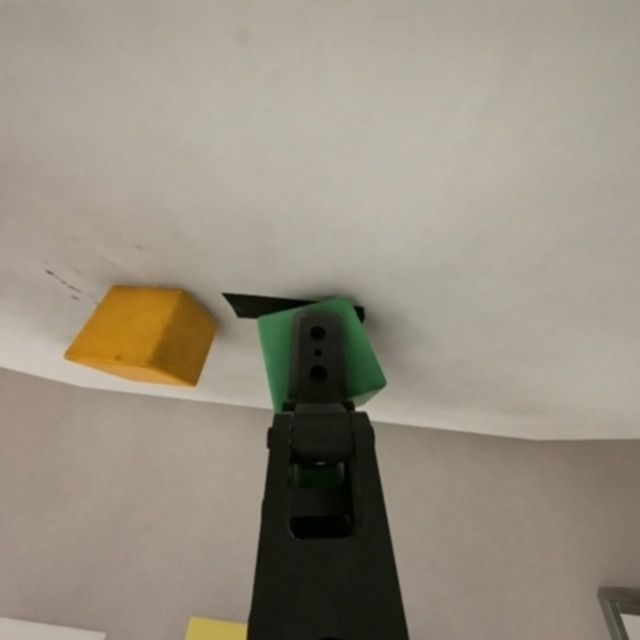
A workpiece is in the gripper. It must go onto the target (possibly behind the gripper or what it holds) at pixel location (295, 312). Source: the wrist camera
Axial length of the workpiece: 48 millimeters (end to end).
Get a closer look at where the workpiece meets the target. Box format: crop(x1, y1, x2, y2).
crop(160, 170, 520, 530)
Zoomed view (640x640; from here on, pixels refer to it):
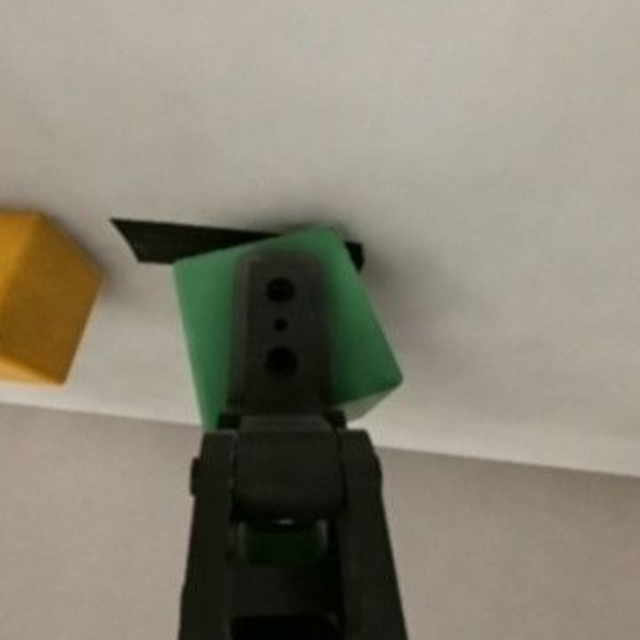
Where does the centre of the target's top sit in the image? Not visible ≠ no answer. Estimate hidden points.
[241, 253]
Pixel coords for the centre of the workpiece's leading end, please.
[257, 279]
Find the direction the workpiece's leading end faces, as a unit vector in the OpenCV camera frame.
[-0.29, -0.83, 0.47]
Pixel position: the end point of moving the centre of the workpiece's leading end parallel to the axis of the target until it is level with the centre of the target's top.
[262, 247]
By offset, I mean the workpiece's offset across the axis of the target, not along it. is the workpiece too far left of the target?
no
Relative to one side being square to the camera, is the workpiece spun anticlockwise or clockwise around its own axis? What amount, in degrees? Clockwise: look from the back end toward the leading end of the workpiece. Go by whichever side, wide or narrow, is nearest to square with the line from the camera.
Clockwise, 7°
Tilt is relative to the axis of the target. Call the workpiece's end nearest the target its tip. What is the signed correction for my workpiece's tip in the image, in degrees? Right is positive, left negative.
23°
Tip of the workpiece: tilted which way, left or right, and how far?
23° to the left
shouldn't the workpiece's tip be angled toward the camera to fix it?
yes
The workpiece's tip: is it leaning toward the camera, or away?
away
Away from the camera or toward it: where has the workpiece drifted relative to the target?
Toward it
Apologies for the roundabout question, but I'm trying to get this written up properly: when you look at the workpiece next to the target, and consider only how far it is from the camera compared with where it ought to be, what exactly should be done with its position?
Move it farther from the camera
